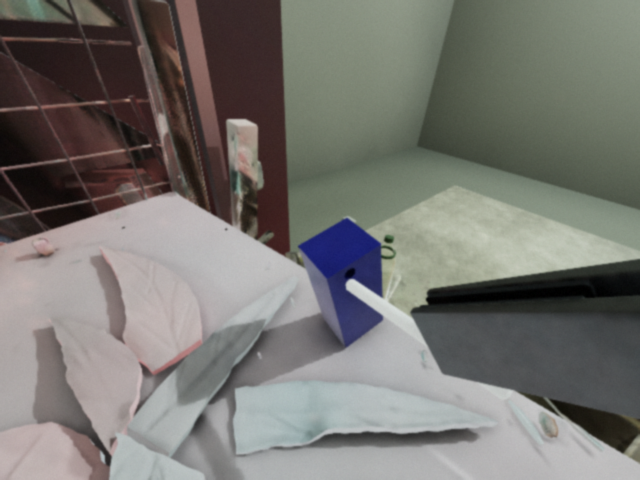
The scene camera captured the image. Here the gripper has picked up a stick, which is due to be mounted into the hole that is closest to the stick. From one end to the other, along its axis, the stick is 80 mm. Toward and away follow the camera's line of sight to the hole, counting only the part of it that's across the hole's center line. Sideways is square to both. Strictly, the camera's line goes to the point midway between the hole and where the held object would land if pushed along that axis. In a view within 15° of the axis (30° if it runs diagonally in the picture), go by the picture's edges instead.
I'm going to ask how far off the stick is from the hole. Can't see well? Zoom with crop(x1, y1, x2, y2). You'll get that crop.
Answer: crop(300, 250, 400, 350)
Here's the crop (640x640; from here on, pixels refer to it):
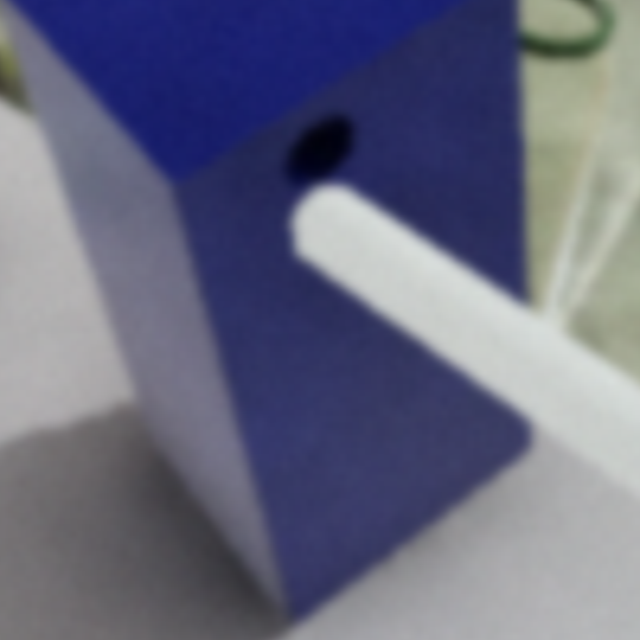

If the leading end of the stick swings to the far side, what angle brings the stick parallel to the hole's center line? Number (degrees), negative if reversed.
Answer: 9

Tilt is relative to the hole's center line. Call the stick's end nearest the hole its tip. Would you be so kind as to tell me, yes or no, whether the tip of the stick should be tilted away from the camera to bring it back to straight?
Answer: Yes

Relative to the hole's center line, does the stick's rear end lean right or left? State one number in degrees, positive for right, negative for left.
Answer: 11

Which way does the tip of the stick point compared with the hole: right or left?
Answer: Left

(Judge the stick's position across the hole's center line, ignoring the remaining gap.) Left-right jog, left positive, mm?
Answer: -4.4 mm

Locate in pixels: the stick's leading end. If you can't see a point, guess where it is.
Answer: (307,210)

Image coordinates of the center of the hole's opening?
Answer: (320,151)

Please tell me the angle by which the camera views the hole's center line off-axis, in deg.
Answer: 58°

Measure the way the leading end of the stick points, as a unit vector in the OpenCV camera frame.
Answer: [-0.71, -0.44, 0.54]

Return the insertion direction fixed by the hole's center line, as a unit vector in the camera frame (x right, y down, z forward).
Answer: [-0.53, -0.52, 0.67]

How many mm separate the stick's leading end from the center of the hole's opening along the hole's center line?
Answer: 3.7 mm

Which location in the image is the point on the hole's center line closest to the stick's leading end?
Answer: (345,177)

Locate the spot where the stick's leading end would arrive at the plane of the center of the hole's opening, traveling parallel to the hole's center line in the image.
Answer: (281,183)
